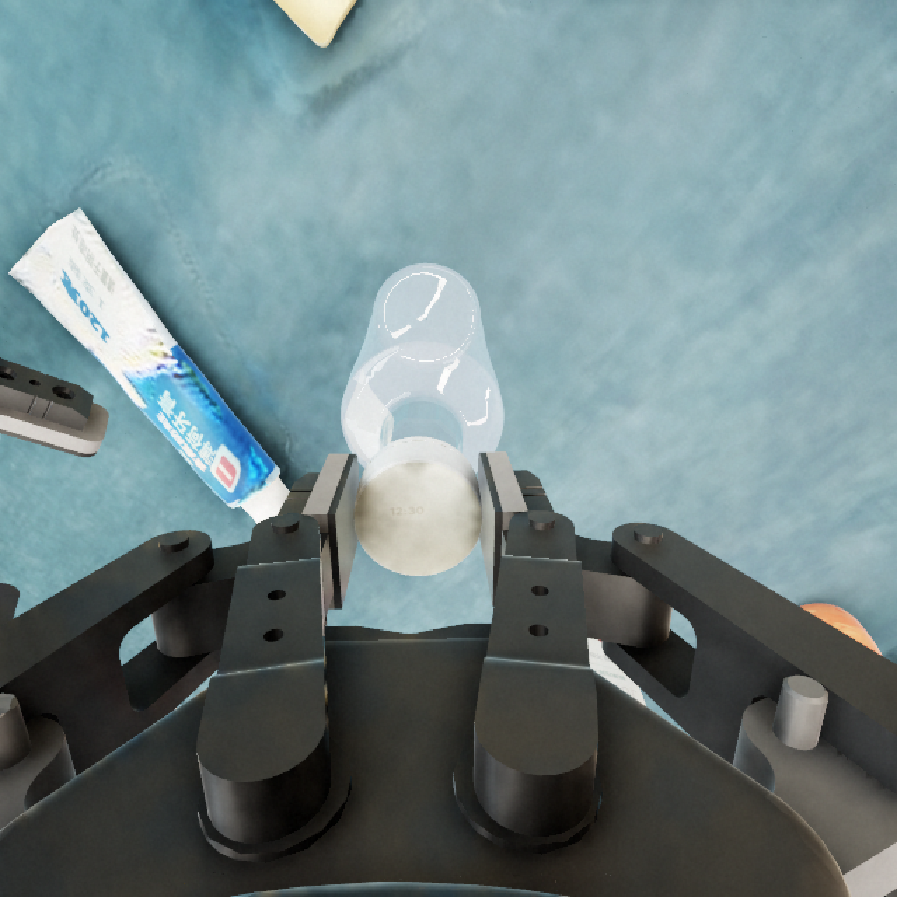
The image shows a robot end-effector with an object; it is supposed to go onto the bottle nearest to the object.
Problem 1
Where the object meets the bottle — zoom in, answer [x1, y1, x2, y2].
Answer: [330, 390, 540, 600]
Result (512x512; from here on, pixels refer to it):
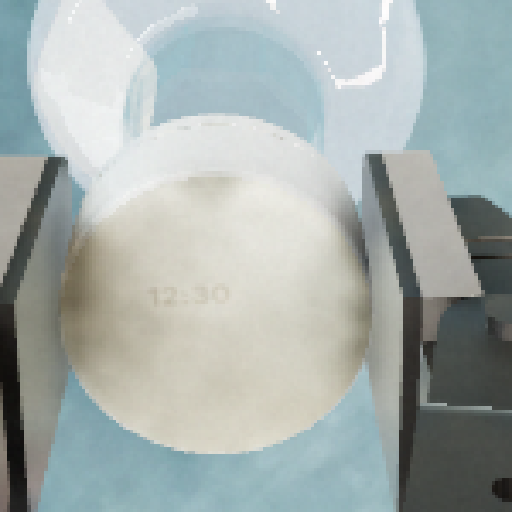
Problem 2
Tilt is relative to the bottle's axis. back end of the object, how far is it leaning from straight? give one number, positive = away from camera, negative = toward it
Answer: -5°
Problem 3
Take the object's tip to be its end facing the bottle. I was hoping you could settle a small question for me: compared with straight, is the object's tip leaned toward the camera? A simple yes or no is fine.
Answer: No
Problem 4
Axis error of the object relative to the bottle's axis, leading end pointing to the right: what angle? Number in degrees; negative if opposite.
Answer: 0
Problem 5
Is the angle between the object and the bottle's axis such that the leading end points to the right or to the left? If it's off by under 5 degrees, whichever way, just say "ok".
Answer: ok
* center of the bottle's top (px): (222, 162)
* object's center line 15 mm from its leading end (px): (216, 311)
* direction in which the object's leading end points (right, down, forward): [-0.03, -0.35, 0.94]
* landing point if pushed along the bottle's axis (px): (224, 159)
